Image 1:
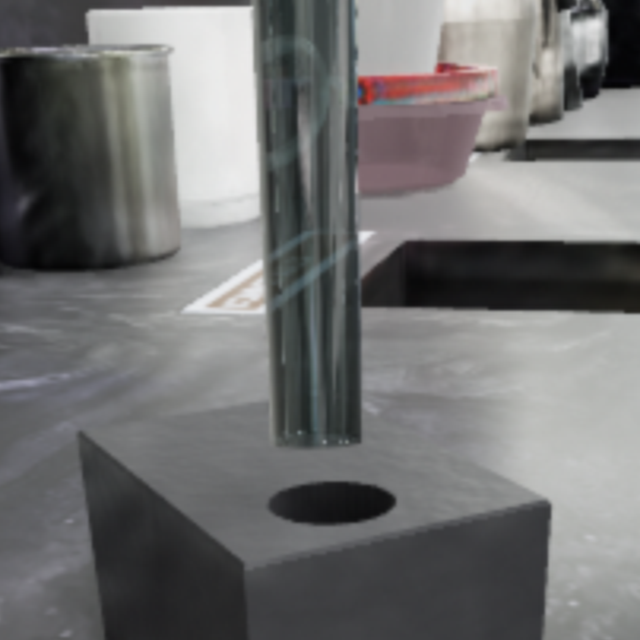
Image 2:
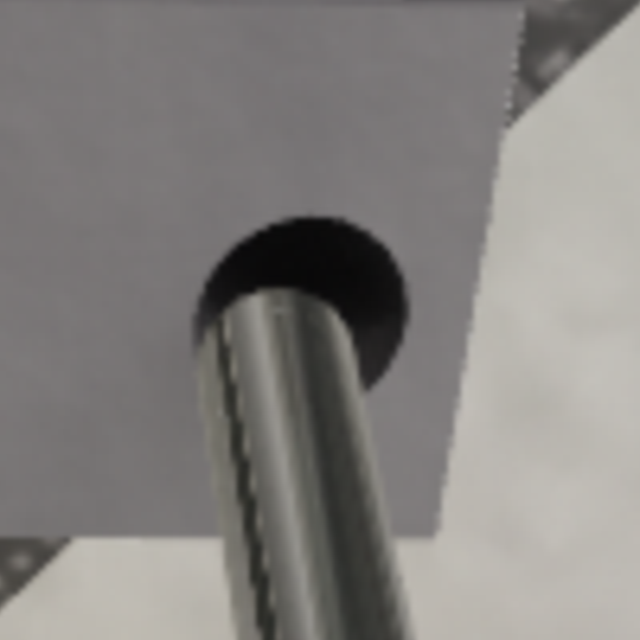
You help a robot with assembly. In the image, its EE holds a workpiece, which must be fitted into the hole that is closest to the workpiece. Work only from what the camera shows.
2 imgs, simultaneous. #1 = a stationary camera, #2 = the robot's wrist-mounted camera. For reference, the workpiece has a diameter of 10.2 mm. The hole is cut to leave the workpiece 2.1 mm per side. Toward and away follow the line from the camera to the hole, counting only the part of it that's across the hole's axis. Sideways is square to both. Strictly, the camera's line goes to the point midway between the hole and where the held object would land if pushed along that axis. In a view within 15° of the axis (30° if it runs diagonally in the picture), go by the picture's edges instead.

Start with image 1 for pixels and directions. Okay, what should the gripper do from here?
Tilt the workpiece's rear end 8 degrees toward the viewer, pivoting on its leading end. Move the workpiece 2.4 mm toward the viewer. Then slide it straight in.
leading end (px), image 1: [316, 441]
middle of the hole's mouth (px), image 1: [331, 502]
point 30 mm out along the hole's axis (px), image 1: [322, 205]
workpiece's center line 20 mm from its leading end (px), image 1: [310, 242]
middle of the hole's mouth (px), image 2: [300, 321]
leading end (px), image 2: [275, 365]
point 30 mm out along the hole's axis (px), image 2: [387, 533]
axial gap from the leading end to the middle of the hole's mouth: 6.1 mm
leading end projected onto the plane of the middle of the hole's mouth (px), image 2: [258, 324]
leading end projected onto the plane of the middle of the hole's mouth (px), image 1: [318, 495]
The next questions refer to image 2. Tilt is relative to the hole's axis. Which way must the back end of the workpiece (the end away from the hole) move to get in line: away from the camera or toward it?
Away from the camera
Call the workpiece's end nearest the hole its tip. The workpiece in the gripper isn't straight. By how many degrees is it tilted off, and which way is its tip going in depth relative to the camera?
6°, tip away from the camera
